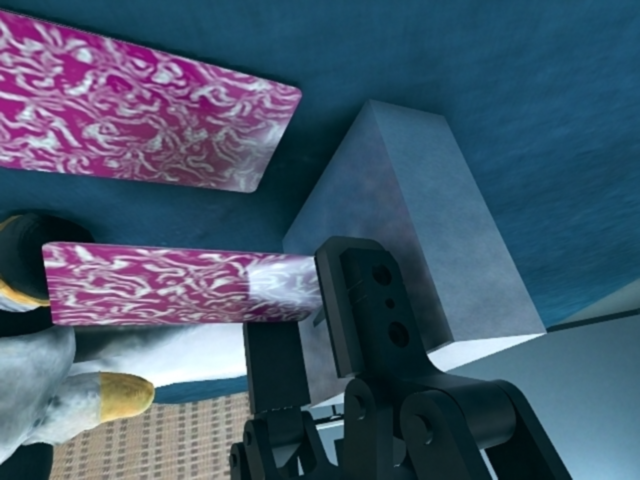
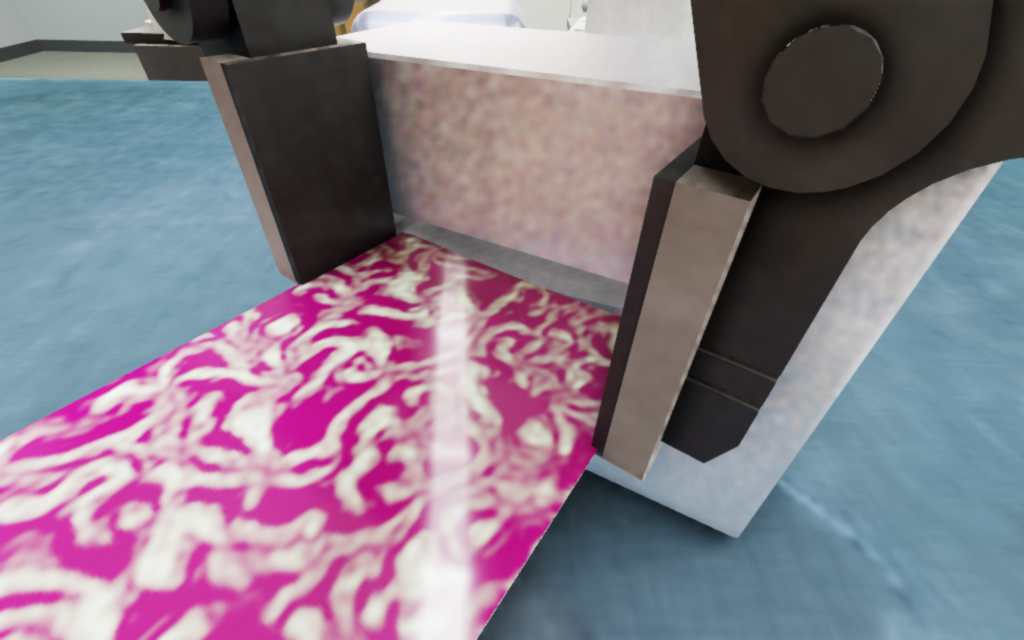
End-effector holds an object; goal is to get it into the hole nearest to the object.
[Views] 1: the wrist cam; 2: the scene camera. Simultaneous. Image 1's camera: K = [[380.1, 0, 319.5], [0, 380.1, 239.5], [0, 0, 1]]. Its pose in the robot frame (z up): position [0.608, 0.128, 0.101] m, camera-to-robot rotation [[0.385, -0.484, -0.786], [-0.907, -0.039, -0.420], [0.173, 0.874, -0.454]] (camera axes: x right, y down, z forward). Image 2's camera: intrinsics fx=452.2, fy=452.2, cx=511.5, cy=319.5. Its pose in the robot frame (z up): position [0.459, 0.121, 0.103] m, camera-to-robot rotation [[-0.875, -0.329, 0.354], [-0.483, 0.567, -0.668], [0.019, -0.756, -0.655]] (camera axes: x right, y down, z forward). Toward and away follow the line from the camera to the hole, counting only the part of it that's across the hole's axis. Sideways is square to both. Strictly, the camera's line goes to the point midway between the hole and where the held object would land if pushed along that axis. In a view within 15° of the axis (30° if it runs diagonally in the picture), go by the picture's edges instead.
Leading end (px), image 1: [335, 294]
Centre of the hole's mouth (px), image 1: [343, 293]
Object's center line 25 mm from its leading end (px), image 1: [273, 293]
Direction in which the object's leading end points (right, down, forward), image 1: [0.86, 0.08, 0.51]
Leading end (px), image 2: [515, 276]
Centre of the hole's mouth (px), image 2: [524, 267]
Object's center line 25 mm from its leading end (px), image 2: [418, 355]
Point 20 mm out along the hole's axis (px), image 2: [464, 330]
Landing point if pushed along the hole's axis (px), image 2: [524, 267]
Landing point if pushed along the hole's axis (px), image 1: [343, 293]
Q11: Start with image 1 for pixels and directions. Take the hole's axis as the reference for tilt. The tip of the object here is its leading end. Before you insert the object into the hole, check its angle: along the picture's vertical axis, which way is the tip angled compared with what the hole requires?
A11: Down
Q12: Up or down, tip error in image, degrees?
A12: Down 2°
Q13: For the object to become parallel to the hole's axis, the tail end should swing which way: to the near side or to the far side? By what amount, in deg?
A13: 6° to the far side
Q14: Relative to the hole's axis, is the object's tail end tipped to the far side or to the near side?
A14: Near side
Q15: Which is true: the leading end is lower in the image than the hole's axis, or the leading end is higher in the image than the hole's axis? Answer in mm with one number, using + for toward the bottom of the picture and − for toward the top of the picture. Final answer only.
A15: +0.1
